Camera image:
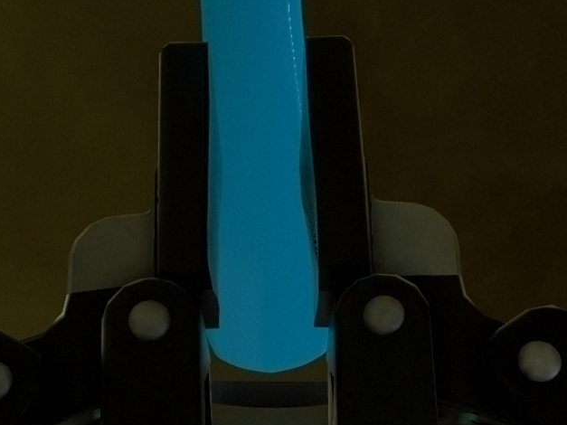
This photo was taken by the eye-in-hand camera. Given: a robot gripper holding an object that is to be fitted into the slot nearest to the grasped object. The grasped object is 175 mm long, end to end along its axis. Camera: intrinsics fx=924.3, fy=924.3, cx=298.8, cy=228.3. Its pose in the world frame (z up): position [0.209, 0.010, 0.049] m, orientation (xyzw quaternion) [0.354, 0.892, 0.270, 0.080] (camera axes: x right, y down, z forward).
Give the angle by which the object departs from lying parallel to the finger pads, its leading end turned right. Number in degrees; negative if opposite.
1
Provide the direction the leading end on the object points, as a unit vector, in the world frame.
[0.64, 0.75, -0.17]
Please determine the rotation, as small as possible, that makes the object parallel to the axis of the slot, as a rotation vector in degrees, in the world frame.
[7, -7, -4]
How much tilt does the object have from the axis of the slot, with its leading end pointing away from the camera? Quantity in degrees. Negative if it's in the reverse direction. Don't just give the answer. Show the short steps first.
If it were straight, the object would be seen about 49° from end-on
It's seen about 39° from end-on
Its tail end leans 49 - 39 = 10° towards the camera, so its leading end points away from the camera
=> 10
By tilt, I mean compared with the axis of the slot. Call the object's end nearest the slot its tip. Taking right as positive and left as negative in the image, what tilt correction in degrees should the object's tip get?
-3°
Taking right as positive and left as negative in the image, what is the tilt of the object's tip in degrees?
3°
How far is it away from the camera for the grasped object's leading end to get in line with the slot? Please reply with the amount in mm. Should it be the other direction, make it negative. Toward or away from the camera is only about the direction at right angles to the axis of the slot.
0.5
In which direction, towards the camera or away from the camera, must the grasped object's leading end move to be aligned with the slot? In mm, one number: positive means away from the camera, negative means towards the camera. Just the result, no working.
0.5
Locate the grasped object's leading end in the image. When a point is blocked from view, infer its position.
(272, 364)
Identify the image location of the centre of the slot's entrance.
(272, 394)
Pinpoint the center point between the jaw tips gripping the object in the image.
(260, 72)
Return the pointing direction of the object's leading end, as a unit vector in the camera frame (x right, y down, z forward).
[0.02, 0.74, 0.68]
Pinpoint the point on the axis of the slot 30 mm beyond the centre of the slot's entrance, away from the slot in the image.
(275, 280)
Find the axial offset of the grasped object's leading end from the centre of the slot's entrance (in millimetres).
8.7
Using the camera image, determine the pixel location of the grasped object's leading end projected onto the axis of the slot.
(273, 363)
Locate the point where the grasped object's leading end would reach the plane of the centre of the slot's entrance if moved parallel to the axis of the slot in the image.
(271, 395)
